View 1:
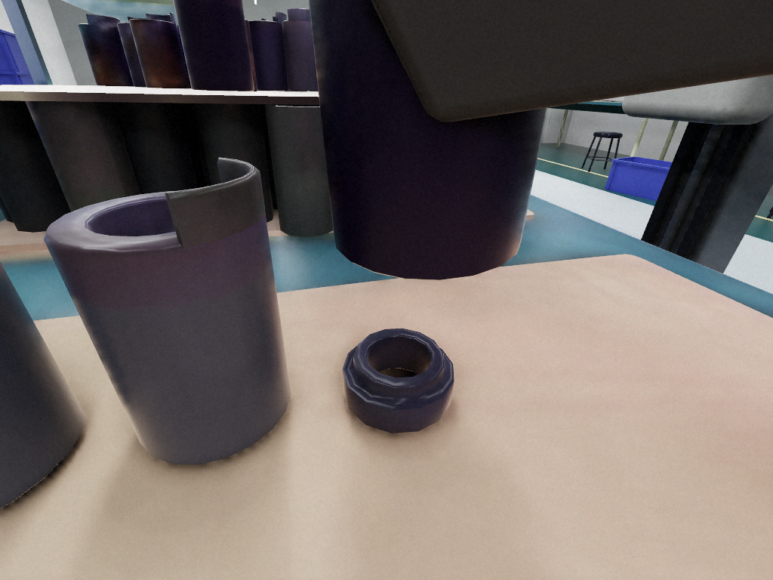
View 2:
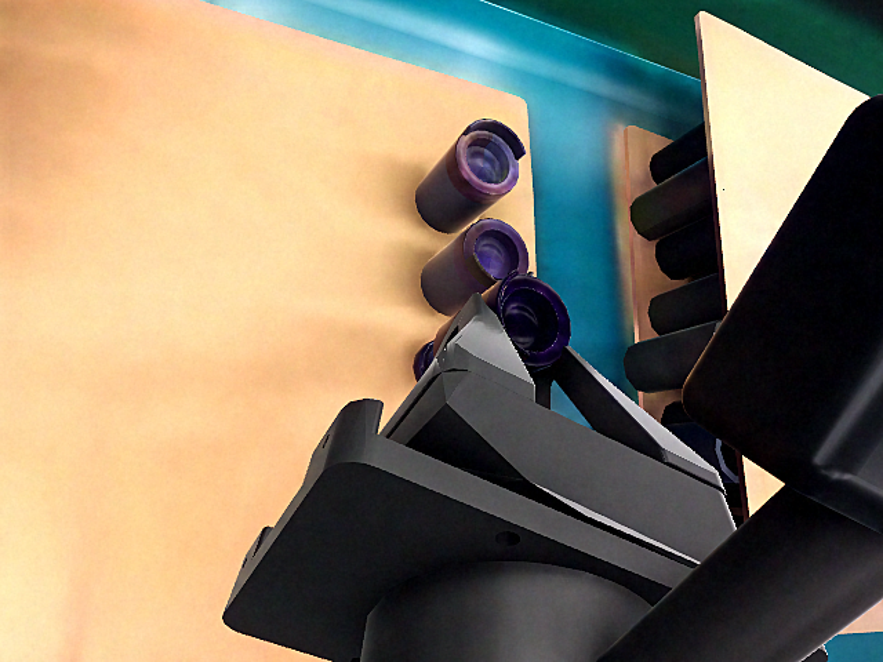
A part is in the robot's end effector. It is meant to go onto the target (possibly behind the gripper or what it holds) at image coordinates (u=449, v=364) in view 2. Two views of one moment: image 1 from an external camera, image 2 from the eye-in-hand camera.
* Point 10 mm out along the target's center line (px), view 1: (401, 316)
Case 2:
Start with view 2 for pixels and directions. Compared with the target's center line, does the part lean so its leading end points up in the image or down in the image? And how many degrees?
Down, 4°
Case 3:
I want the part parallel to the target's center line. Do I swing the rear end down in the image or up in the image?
Down
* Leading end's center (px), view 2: (470, 354)
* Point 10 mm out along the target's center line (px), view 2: (459, 360)
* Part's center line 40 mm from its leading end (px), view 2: (525, 322)
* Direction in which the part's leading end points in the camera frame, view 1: [0.02, 0.84, 0.53]
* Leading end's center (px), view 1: (425, 236)
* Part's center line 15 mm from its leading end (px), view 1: (428, 141)
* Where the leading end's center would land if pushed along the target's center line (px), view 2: (437, 366)
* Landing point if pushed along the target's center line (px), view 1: (413, 369)
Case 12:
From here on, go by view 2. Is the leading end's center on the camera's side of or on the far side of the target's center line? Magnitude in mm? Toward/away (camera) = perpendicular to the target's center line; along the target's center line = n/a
Camera's side, 5.5 mm
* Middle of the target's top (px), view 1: (399, 354)
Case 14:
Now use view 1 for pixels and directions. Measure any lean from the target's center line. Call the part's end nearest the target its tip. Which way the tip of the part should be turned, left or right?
It should be turned to the left.
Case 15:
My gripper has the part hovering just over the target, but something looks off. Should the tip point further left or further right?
Further left.
